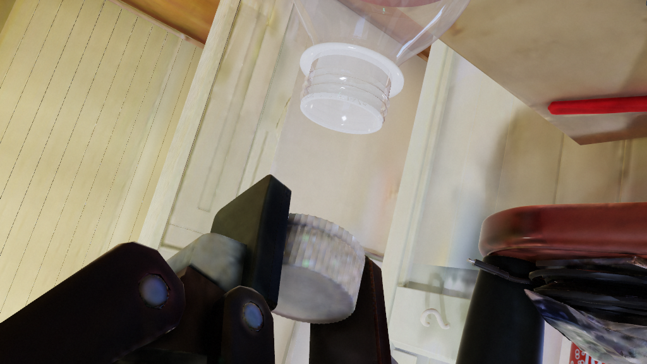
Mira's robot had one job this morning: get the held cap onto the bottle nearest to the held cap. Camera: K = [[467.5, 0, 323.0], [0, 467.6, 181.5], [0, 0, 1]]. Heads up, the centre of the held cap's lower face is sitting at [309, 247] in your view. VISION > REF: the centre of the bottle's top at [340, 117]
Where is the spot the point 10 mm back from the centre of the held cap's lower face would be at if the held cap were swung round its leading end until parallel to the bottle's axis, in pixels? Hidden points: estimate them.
[300, 284]
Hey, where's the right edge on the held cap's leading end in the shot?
[364, 263]
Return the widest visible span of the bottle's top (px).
84
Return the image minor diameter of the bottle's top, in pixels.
32
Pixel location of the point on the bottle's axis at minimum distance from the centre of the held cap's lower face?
[306, 248]
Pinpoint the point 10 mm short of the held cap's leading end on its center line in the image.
[300, 280]
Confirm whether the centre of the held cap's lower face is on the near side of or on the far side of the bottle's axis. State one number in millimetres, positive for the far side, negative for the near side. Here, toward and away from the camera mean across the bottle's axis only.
-3.4
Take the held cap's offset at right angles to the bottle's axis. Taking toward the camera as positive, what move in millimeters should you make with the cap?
-3.4 mm
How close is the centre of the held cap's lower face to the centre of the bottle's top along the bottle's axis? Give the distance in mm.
39.8 mm
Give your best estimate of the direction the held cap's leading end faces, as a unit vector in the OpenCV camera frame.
[0.21, -0.73, 0.65]
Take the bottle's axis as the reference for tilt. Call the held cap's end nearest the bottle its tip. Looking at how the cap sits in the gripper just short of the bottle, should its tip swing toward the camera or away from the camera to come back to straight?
Its tip should swing 26° toward the camera.
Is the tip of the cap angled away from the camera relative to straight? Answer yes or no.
yes
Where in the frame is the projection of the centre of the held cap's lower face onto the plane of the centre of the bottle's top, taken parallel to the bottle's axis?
[344, 113]
